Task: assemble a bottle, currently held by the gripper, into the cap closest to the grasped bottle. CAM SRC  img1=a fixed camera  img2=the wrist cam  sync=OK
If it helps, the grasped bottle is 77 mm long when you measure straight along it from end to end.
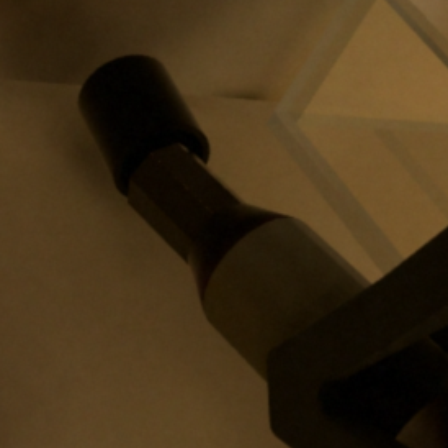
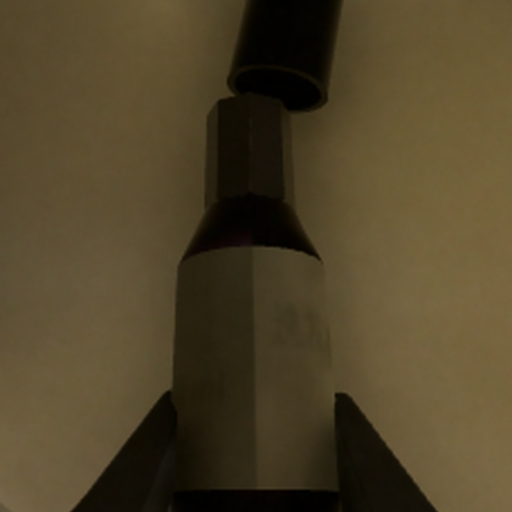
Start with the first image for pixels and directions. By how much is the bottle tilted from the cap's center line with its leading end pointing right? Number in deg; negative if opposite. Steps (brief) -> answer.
Leading end at (161, 178)
50 mm back along its center line: (321, 335)
If it were straight, that would be at (262, 367)
The difference has a component of 67.9 px right
At about 5.72 px/mm, that's 67.9 / 5.72 = 11.9 mm
Its back end leans asin(11.9 / 50) = 14° that way, so its leading end points left
=> -14

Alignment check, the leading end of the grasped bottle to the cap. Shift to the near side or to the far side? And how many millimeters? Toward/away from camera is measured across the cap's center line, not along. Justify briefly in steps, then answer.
The first image: leading end at (161, 178), cap at (162, 163)
The second image: leading end at (248, 116), cap at (277, 90)
Let g be the gap along the axis, d the offset away from the first image's camera, and s the offset to the right in the first image
s ≈ -1.6 mm
In the first image it looks 2.4 mm out along the axis: 0.74 g + 0.67 d = 2.4
In the second image it looks -4.6 mm across the axis (right is positive): 0.77 d + 0.63 s = -4.6
Solving: g = 7.5 mm, d = -4.7 mm
=> 4.7 mm to the far side
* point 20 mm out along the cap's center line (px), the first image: (198, 230)
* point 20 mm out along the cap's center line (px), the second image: (259, 182)
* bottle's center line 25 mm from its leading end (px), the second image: (250, 235)
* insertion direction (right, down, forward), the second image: [0.19, -0.91, 0.36]
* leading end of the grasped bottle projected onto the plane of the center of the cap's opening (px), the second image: (255, 82)
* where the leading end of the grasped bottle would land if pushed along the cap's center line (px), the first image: (148, 153)

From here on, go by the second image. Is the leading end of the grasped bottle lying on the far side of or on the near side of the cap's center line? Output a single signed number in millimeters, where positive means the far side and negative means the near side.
-1.6

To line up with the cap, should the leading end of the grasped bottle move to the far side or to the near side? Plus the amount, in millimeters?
1.6 mm to the far side
